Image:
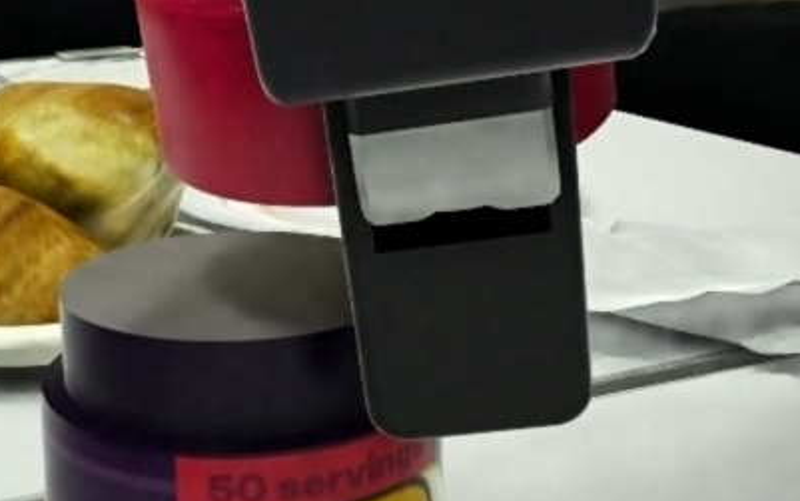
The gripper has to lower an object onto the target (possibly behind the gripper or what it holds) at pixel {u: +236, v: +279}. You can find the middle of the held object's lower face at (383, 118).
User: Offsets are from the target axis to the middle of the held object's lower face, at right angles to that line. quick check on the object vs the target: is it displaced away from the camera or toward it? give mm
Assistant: toward the camera, 1.4 mm
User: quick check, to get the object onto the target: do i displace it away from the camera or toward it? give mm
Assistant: away from the camera, 1.4 mm
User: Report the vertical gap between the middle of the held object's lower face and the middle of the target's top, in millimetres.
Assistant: 19.0 mm
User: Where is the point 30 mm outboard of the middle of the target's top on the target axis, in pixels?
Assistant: (226, 25)
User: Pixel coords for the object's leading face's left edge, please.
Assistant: (163, 150)
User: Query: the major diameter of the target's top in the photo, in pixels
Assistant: 354 px
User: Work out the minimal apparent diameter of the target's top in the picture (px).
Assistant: 108 px
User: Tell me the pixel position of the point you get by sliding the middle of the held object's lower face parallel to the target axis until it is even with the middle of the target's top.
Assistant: (384, 279)
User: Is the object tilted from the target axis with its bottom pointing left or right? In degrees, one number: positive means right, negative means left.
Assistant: +7
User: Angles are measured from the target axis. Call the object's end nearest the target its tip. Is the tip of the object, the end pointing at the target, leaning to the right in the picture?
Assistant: Yes
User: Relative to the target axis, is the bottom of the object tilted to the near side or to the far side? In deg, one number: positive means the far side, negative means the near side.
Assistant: +7
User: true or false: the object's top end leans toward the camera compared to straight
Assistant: true
